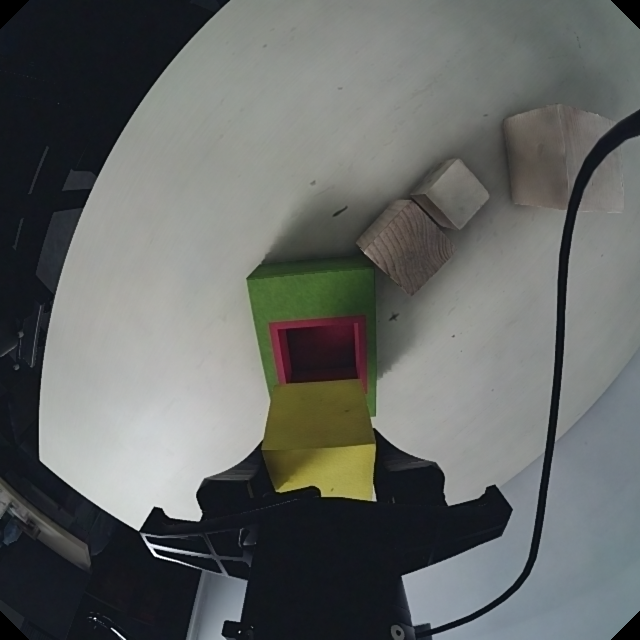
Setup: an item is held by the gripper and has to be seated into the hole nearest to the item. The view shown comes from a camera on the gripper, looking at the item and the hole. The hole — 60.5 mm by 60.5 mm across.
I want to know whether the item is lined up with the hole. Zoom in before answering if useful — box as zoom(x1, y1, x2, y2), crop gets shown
zoom(160, 310, 450, 600)
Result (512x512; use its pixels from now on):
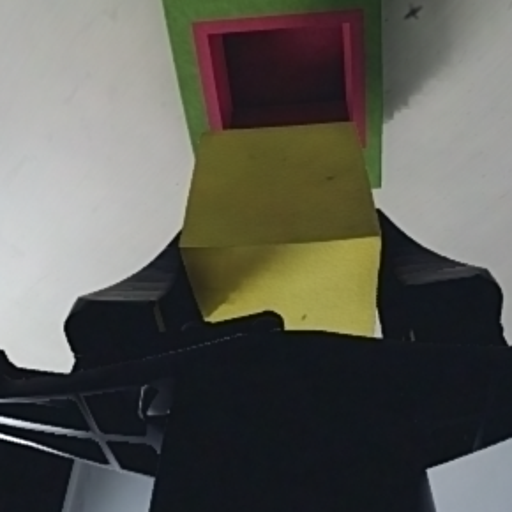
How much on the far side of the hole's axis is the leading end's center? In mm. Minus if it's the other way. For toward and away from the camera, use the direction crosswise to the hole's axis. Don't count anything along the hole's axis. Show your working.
Leading end at (283, 185), hole at (283, 90)
Gap along the axis ≈ 35.4 mm
Pushed straight in, it lands at (283, 135)
Its miss has a component of 44.9 px to the far side
Scale that way ≈ 1.83 px/mm
Offset = 44.9 / 1.83 = 24.5 mm
Answer: +24.5
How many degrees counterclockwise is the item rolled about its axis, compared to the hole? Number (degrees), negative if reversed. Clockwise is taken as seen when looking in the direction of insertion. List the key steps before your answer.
Across its leading end, its midline runs from (210, 188) to (355, 179)
Matched to the hole, that would run from (211, 189) to (355, 178)
So it's rolled about 1° clockwise
Answer: -1
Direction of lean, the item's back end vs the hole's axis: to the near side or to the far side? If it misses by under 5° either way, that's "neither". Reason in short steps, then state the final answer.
If it were straight, the item would be seen about 41° from end-on
It's seen about 41° from end-on
Its back end leans 41 - 41 = 0°
Answer: neither
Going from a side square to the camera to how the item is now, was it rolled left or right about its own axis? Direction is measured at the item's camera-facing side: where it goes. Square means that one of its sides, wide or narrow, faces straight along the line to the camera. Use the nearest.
Left
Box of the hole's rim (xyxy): [206, 22, 353, 149]
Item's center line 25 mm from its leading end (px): (284, 228)
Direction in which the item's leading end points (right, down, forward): [-0.02, -0.39, 0.92]
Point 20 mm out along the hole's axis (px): (283, 115)
